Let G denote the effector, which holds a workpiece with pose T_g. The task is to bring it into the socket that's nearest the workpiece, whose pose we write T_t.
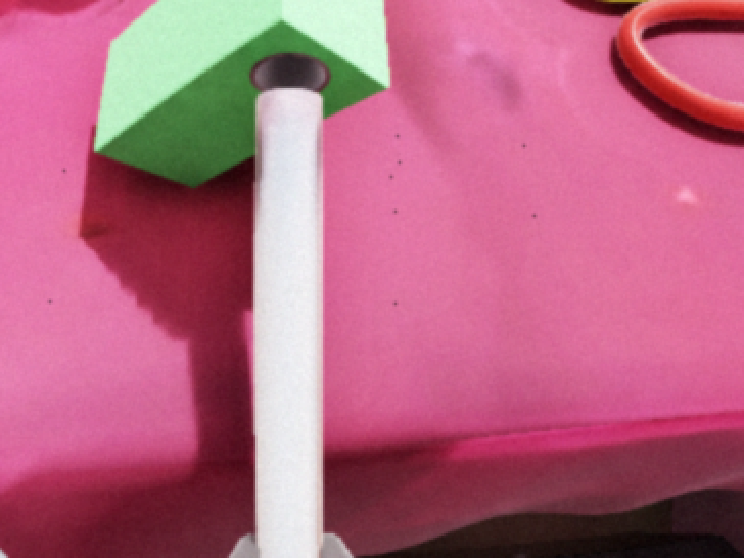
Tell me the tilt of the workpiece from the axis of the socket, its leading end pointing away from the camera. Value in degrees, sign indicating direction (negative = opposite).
-14
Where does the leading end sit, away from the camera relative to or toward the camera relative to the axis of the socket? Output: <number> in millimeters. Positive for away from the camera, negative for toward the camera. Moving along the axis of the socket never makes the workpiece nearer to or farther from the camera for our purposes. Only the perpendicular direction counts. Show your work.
Leading end at (289, 99), socket at (290, 76)
Gap along the axis ≈ 3.1 mm
Pushed straight in, it lands at (289, 83)
Its miss has a component of 6.4 px away from the camera
Scale that way ≈ 3.7 px/mm
Offset = 6.4 / 3.7 = 1.7 mm
=> +1.7
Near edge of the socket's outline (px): (290, 55)
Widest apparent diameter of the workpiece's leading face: 66 px
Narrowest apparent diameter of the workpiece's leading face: 22 px
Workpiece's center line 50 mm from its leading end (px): (288, 428)
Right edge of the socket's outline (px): (325, 77)
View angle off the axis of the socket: 54°
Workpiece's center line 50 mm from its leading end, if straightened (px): (288, 430)
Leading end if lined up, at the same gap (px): (290, 92)
